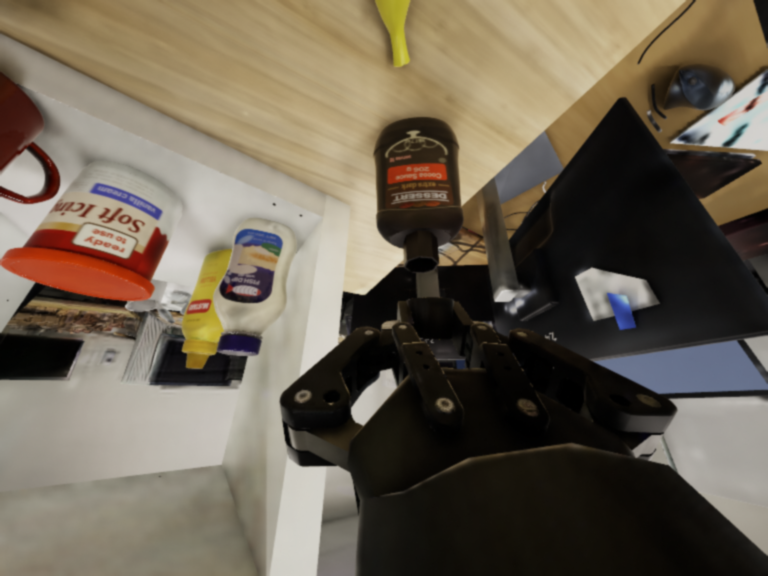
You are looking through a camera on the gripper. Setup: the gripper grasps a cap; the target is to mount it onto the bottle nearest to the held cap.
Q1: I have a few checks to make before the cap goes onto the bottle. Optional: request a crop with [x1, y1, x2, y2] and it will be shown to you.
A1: [360, 230, 490, 360]
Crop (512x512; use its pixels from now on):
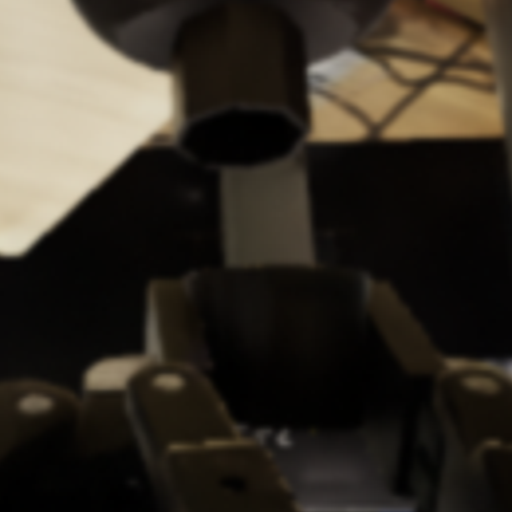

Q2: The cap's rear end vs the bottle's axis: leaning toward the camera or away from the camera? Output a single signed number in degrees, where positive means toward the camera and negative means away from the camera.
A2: -14

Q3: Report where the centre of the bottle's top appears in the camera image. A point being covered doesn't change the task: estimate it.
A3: (241, 139)

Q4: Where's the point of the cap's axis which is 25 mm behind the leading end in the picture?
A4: (277, 420)

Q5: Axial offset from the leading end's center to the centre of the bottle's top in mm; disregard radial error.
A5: 28.1 mm

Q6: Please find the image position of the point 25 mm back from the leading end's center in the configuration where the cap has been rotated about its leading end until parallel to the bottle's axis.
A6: (283, 417)

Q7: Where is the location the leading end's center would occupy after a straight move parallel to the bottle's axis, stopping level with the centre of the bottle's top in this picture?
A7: (265, 138)

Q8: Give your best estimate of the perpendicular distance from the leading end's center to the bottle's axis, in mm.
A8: 4.6 mm
